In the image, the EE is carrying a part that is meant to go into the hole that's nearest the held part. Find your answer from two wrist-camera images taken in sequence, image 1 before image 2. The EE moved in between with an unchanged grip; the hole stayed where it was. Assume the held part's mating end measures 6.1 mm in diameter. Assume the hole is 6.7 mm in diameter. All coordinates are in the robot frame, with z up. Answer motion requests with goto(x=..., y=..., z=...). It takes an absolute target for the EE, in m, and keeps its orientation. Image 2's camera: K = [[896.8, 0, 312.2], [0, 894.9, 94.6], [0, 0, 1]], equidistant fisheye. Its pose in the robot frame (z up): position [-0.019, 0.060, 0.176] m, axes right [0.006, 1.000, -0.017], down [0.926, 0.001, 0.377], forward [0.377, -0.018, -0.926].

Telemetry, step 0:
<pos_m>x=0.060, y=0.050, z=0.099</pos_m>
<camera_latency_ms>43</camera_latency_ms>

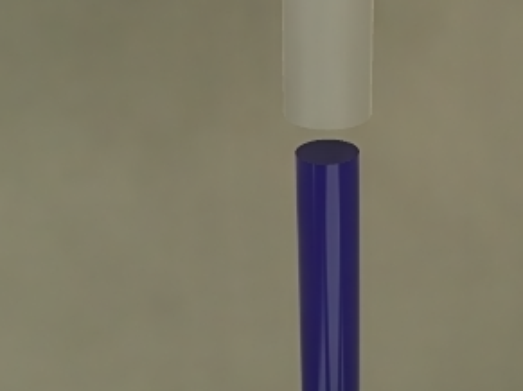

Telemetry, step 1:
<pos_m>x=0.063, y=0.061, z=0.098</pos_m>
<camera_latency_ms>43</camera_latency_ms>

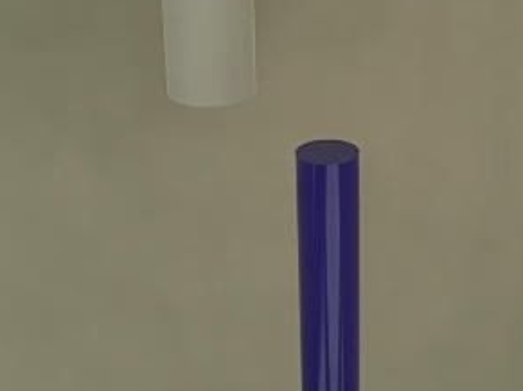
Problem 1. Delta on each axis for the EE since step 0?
x=0.003, y=0.011, z=-0.001

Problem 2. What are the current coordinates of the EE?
x=0.063, y=0.061, z=0.098
